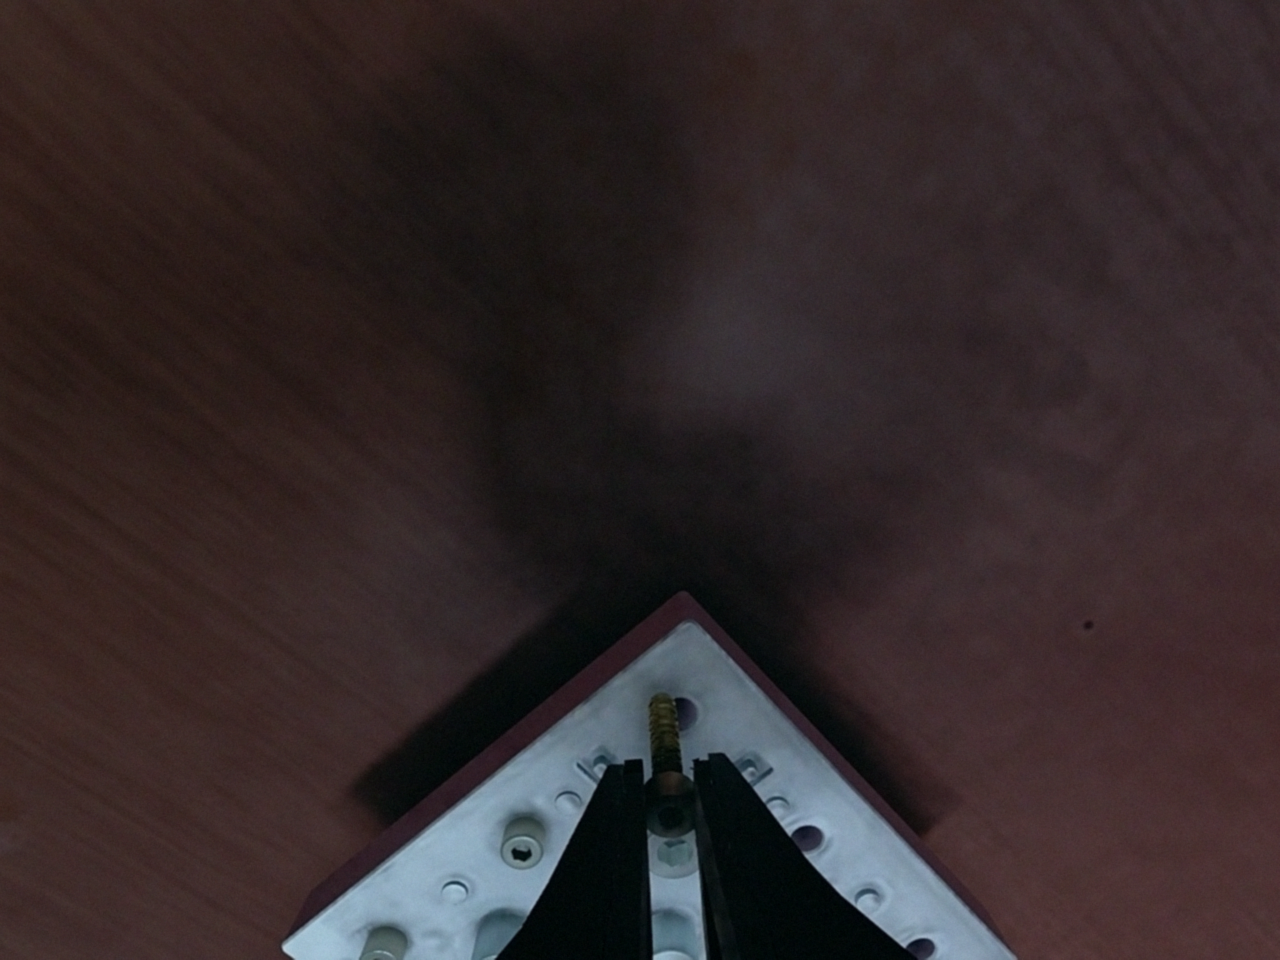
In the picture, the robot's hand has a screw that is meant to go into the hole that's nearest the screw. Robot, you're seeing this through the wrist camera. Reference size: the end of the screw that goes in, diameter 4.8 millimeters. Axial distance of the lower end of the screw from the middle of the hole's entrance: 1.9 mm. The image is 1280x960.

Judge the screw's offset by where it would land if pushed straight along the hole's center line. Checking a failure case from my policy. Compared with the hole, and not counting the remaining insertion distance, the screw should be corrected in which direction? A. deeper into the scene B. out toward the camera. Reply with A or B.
A

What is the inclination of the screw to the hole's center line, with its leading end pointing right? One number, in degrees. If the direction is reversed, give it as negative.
1.1

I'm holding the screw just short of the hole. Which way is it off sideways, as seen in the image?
Left.

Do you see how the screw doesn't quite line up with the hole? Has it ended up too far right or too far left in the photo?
It's ended up too far left.

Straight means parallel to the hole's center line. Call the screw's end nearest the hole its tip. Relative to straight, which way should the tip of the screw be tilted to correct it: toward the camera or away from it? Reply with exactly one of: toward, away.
away

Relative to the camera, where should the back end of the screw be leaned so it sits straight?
Toward the camera
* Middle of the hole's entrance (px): [679, 714]
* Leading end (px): [661, 700]
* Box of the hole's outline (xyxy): [661, 698, 696, 729]
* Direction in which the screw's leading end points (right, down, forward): [-0.02, -0.33, 0.94]
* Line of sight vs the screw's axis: 39.4°
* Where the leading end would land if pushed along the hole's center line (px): [660, 693]
